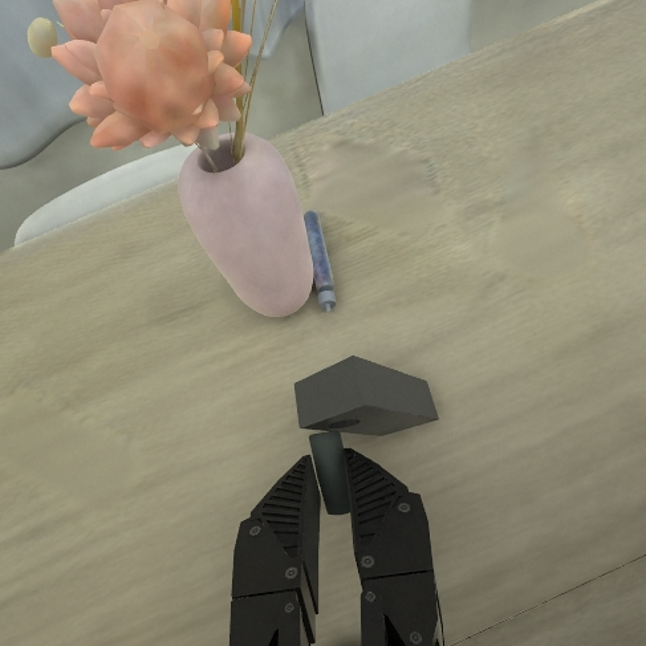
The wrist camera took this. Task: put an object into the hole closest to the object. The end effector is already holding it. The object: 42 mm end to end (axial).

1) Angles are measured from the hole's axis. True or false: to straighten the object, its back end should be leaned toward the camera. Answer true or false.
true
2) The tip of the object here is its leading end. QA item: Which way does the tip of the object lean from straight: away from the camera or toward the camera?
The tip leans 11° toward the camera.
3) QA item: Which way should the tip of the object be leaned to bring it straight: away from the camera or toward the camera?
The tip should be leaned 11° away from the camera.
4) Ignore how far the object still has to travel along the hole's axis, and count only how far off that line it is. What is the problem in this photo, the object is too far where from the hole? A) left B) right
A
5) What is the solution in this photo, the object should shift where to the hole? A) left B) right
B
